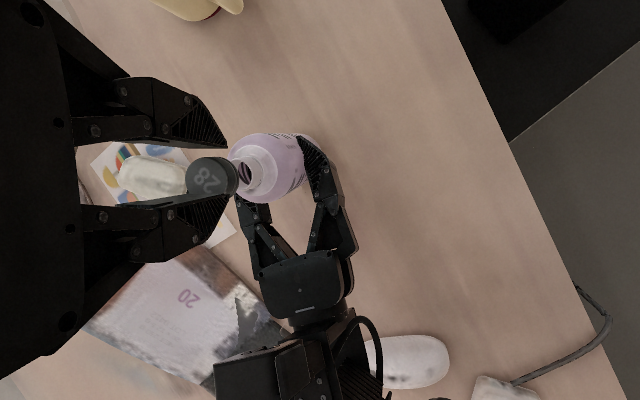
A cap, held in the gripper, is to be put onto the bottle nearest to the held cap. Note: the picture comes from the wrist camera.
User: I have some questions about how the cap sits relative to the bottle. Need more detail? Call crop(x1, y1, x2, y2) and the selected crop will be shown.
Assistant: crop(170, 130, 270, 230)
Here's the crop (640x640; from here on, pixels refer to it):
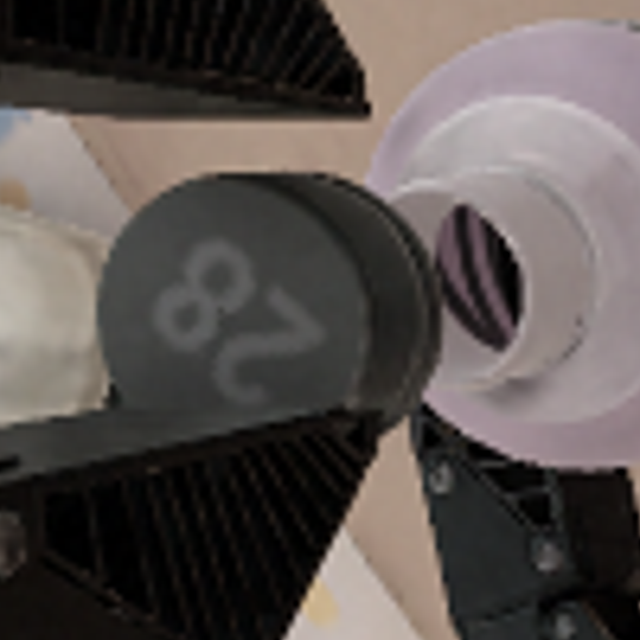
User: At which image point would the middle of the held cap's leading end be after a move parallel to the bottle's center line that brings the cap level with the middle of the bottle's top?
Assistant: (404, 289)
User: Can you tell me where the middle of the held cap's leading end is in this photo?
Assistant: (310, 314)
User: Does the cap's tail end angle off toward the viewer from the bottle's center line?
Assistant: yes
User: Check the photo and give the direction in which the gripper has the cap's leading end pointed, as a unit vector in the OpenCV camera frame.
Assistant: [0.12, -0.12, 0.99]
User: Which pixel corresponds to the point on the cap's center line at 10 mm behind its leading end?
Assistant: (265, 319)
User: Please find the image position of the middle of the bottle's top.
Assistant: (439, 289)
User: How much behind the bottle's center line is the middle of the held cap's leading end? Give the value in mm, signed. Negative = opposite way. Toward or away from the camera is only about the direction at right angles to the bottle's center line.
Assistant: +4.3
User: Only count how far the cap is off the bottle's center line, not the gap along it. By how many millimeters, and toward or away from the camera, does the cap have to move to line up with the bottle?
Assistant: 4.3 mm toward the camera.
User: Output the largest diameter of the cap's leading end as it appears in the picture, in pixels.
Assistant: 288 px
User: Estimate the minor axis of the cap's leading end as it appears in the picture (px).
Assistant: 267 px
